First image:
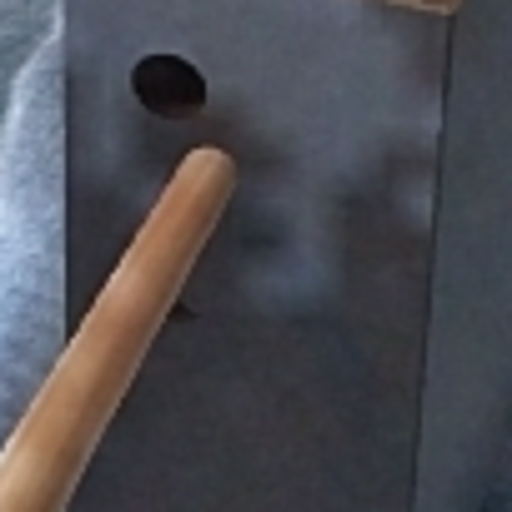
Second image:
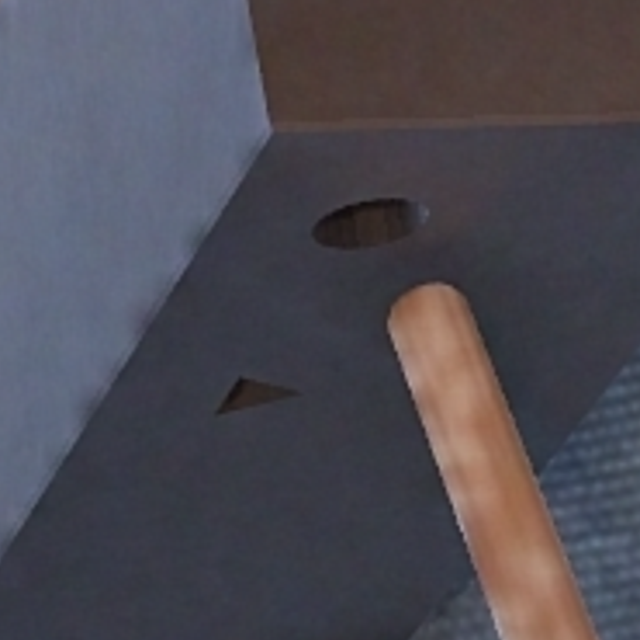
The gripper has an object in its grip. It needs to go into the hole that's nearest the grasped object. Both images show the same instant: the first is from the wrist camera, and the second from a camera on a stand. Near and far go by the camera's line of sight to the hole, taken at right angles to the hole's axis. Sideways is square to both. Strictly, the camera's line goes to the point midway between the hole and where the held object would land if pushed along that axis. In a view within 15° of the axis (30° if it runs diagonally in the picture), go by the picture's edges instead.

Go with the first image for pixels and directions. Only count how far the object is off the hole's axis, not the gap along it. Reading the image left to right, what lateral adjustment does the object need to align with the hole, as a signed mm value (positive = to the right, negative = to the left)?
-7.9 mm

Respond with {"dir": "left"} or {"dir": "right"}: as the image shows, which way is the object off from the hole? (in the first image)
{"dir": "right"}

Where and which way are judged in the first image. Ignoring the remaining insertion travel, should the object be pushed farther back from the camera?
No.

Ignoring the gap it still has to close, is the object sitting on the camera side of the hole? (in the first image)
No

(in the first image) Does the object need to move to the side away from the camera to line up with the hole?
No

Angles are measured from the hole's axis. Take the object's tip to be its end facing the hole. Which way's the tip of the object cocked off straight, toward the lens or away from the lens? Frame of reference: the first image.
Away

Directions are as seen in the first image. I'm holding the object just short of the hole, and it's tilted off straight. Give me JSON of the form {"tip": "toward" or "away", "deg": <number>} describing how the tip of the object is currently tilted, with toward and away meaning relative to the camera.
{"tip": "away", "deg": 12.2}

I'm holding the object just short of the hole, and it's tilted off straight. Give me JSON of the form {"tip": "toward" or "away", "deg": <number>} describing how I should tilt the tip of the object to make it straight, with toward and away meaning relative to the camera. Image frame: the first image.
{"tip": "toward", "deg": 12.2}
